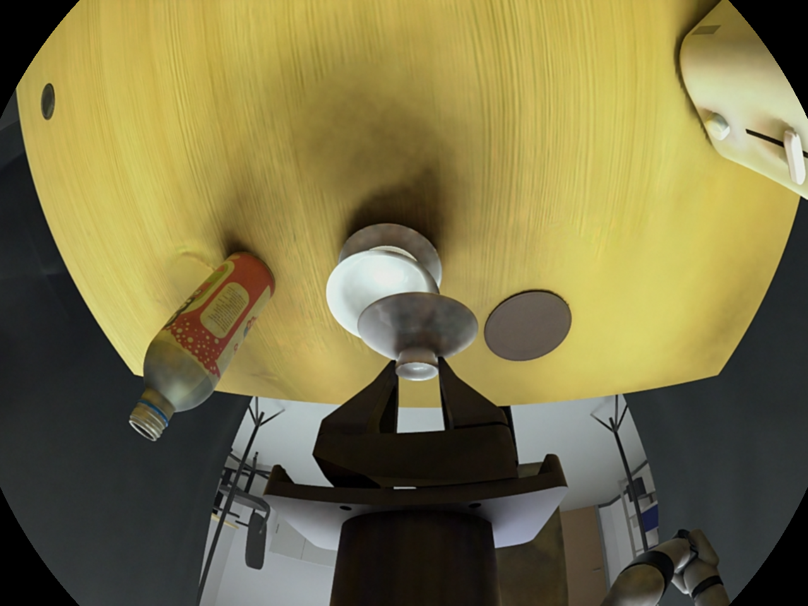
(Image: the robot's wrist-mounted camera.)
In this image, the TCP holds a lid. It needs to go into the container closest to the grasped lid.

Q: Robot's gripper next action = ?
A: Tilt the lid's back end 4° left and 14° toward the camera, pivoting on its leading end. Move the lid 0.0266 m left and 0.0149 m away from the camera. Then slide it straight in.
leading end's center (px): (417, 330)
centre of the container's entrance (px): (382, 301)
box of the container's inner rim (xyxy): [330, 254, 436, 341]
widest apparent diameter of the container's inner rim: 107 px
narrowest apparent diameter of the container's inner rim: 85 px
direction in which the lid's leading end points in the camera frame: [0.04, -0.78, 0.62]
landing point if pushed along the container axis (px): (420, 291)
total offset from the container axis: 0.0305 m
